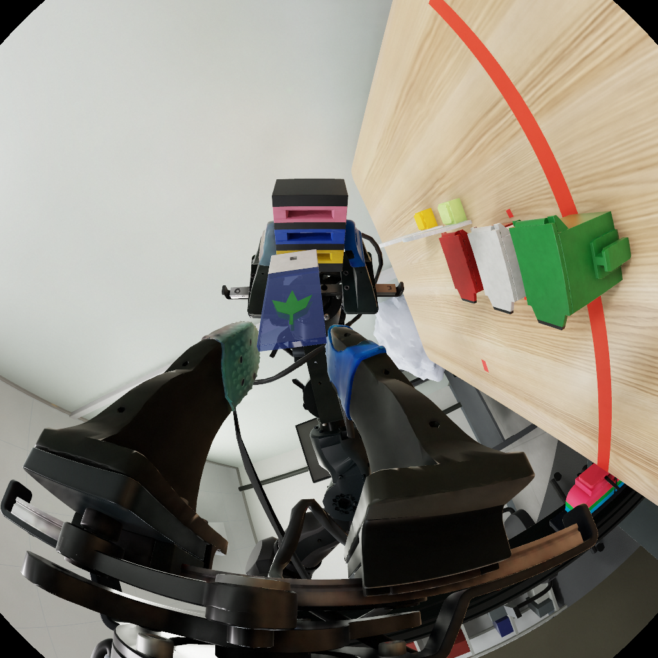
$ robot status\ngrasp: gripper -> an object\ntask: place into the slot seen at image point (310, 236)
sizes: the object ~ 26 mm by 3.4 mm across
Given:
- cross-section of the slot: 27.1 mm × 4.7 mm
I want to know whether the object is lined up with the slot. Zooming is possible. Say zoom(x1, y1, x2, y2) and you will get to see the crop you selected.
zoom(140, 160, 400, 420)
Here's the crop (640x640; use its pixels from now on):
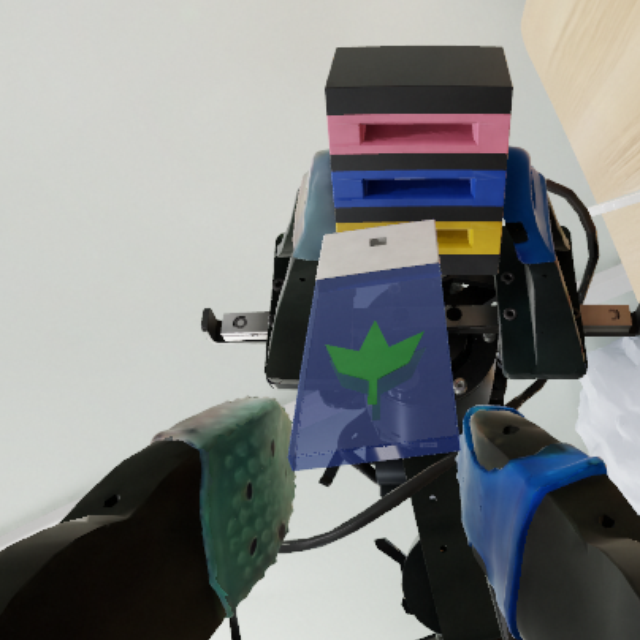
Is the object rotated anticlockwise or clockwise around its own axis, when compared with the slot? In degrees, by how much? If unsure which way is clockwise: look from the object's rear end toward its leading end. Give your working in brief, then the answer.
Across its leading end, its midline runs from [325, 240] to [435, 225]
Matched to the slot, that would run from [324, 234] to [435, 231]
So it's rolled about 7° anticlockwise
So: anticlockwise, 7°
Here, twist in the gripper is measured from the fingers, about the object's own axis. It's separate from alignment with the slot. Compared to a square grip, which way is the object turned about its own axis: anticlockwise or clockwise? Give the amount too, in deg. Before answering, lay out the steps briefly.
Across its leading end, its midline runs from [325, 240] to [435, 225]
Square in the fingers, that would run from [324, 234] to [435, 231]
So it's rolled about 7° anticlockwise
So: anticlockwise, 7°
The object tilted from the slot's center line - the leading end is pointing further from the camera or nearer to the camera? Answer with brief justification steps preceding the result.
If it were straight, the object would be seen about 36° from end-on
It's seen about 25° from end-on
Its rear end leans 36 - 25 = 11° nearer to the camera, so its leading end points further from the camera
So: further
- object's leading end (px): [379, 232]
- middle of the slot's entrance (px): [419, 188]
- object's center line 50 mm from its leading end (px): [375, 354]
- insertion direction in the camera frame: [-0.04, -0.76, 0.64]
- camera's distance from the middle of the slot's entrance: 19.0 cm
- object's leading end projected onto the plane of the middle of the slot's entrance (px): [383, 186]
